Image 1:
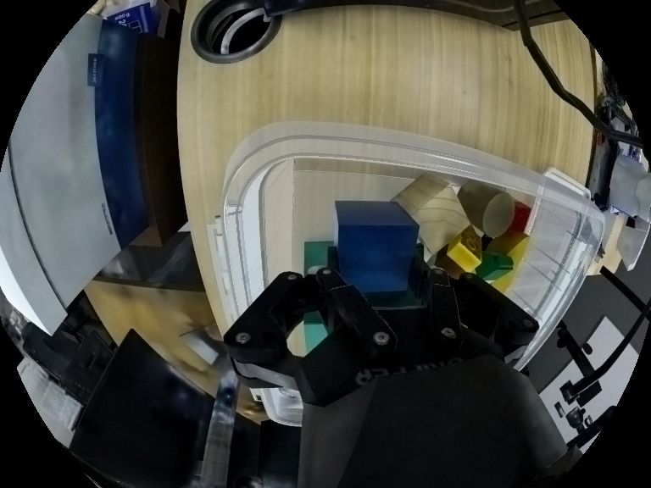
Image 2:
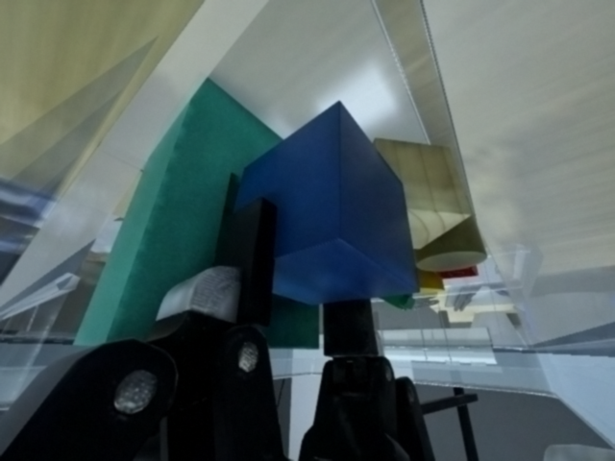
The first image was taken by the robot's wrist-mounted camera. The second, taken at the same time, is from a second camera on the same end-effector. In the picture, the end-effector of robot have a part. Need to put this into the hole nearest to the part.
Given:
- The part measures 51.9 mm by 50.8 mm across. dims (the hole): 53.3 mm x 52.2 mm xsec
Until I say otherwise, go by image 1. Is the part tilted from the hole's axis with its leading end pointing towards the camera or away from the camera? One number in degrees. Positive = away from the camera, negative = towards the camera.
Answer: 0
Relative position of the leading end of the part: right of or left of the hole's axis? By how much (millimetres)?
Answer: right, 0.2 mm
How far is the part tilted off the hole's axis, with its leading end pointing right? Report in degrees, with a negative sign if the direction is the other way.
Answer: 0
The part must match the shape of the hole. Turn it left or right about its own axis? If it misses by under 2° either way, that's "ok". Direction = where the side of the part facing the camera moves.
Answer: right
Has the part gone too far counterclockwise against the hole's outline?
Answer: No
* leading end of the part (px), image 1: (366, 272)
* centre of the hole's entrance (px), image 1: (366, 278)
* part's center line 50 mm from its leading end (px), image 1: (372, 213)
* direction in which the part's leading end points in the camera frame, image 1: [0.00, 0.89, 0.46]
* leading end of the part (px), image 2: (278, 239)
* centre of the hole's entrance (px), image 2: (270, 241)
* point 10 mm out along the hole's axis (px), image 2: (284, 236)
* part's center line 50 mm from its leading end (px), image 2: (377, 203)
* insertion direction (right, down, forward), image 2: [-0.75, 0.28, 0.59]
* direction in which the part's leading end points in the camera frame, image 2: [-0.76, 0.27, 0.60]
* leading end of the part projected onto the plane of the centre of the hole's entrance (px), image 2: (270, 242)
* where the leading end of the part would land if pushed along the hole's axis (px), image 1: (366, 278)
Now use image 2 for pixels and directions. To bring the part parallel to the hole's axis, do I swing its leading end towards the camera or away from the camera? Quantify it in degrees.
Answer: 0°
